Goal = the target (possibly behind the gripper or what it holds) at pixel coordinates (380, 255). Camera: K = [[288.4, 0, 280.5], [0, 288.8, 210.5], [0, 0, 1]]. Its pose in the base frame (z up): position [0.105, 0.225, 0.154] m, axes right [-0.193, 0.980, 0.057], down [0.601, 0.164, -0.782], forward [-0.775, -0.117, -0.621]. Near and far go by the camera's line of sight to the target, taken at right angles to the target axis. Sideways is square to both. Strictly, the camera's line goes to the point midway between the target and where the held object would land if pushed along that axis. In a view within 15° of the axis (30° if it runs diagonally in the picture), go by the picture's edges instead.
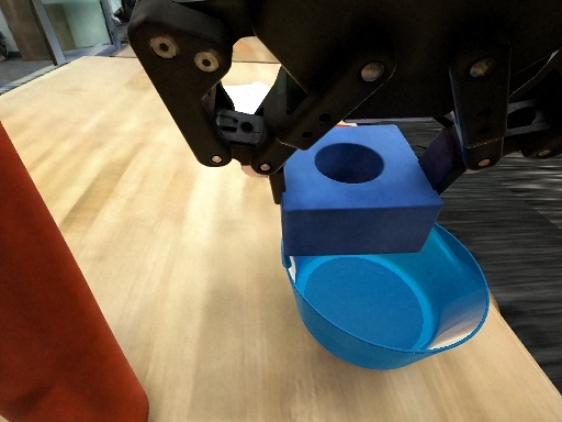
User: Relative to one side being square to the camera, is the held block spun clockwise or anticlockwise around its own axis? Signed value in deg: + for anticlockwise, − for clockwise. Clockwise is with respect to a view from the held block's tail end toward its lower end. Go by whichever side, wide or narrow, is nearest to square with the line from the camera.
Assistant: 15.0

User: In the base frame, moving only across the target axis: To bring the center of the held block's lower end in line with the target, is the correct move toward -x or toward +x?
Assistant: +x

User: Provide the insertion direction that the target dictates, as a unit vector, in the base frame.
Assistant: [0.00, 0.00, -1.00]

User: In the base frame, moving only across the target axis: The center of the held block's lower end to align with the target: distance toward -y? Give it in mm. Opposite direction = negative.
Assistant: -28.1

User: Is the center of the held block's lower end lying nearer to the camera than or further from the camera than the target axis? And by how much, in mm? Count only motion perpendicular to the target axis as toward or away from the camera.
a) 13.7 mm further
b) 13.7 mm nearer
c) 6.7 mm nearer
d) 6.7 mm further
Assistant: a

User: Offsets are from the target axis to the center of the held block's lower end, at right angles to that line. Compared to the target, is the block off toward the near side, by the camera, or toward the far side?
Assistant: Toward the far side, 13.7 mm.

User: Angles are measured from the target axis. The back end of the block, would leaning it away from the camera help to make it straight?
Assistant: Yes

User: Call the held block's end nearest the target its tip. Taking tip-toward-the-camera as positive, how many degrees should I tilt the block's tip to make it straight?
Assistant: 7.2 degrees

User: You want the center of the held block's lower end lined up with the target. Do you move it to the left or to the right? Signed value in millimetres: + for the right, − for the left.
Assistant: 31.6

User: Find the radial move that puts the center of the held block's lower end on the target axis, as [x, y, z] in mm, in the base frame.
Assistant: [19.8, 28.1, 0.0]

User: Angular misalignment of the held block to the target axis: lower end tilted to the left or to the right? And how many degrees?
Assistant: Right, 2.4 deg

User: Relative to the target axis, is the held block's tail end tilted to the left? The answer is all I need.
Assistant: Yes

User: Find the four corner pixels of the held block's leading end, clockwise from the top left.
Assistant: [279, 174], [384, 170], [422, 254], [281, 258]

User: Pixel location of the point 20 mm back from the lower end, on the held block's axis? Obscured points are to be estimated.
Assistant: [343, 184]

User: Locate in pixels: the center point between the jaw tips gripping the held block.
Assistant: [346, 194]

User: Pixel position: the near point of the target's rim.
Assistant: [363, 339]

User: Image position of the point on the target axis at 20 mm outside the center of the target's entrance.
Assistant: [389, 231]

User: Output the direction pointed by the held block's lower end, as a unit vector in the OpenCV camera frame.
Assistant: [0.03, 0.72, 0.70]

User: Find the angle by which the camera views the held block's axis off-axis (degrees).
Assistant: 47.1 deg

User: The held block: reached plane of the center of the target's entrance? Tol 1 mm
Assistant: No

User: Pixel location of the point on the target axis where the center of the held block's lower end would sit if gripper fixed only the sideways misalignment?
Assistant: [387, 236]

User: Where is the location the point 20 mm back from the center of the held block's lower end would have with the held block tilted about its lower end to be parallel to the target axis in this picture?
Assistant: [346, 182]

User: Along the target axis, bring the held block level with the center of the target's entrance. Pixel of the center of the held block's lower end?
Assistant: [335, 226]
